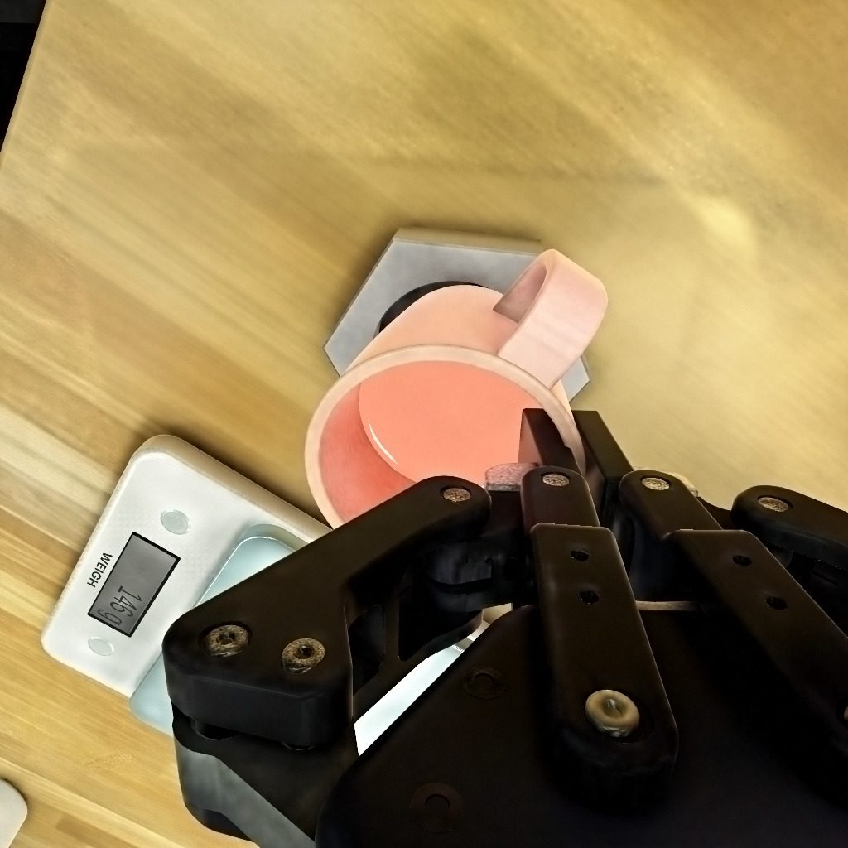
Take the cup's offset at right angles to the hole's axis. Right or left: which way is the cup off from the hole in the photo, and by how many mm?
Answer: Right, 3.2 mm

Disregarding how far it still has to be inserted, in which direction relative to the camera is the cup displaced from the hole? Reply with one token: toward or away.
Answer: toward

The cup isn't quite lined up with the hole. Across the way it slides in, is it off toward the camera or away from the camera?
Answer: toward

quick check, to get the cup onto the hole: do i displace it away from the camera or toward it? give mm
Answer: away from the camera, 6.1 mm
